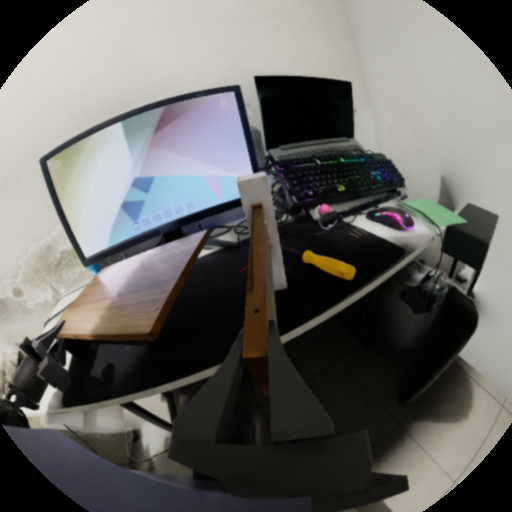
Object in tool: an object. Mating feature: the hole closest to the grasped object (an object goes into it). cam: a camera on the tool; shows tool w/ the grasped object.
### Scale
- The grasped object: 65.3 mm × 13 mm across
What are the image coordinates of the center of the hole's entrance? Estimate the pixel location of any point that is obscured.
(261, 228)
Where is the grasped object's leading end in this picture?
(262, 230)
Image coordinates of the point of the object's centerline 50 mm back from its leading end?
(262, 248)
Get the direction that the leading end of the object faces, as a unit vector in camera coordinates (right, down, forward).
[0.01, -0.54, 0.84]
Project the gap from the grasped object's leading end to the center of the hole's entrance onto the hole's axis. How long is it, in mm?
Can't tell exactly at this size: probably 0 to 23 mm. A closer look would help.
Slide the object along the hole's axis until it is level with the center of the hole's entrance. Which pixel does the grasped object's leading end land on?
(261, 228)
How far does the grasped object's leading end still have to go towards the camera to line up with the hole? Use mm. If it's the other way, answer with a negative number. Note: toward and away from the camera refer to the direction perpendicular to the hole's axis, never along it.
0.1
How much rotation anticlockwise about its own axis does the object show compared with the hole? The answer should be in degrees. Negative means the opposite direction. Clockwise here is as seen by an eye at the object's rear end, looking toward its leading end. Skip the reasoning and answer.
0
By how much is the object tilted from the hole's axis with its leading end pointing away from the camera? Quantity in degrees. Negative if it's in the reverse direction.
-1
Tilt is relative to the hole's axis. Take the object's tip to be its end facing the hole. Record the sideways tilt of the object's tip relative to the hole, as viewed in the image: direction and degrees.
Right, 5°
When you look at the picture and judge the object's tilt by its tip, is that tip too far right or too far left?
The tip is too far right.
